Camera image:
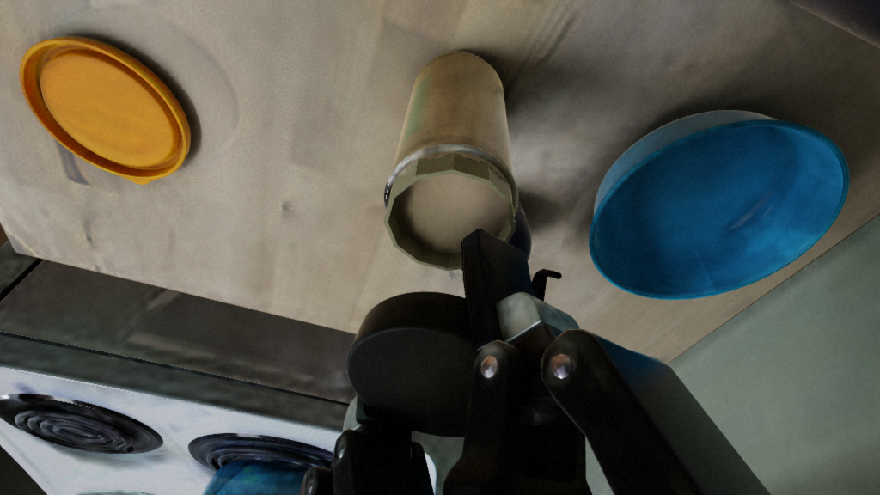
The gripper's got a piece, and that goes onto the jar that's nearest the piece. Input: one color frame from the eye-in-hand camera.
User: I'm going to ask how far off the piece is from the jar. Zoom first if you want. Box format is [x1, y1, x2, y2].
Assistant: [280, 10, 670, 400]
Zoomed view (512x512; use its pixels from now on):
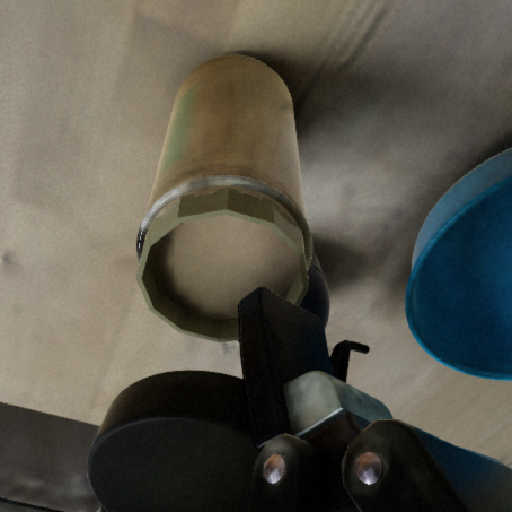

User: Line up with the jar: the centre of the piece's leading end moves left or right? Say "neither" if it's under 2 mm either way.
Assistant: neither

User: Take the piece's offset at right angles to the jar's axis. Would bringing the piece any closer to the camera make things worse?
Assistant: No

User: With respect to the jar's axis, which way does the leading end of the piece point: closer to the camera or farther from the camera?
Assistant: farther

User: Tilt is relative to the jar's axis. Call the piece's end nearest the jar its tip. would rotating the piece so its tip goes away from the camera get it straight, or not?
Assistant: no

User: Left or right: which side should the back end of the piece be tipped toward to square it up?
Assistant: Right
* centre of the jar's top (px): [221, 283]
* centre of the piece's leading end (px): [210, 449]
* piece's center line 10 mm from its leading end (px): [201, 485]
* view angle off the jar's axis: 41°
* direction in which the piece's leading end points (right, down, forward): [0.20, -0.60, 0.78]
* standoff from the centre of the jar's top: 37.5 mm
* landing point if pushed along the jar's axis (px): [217, 332]
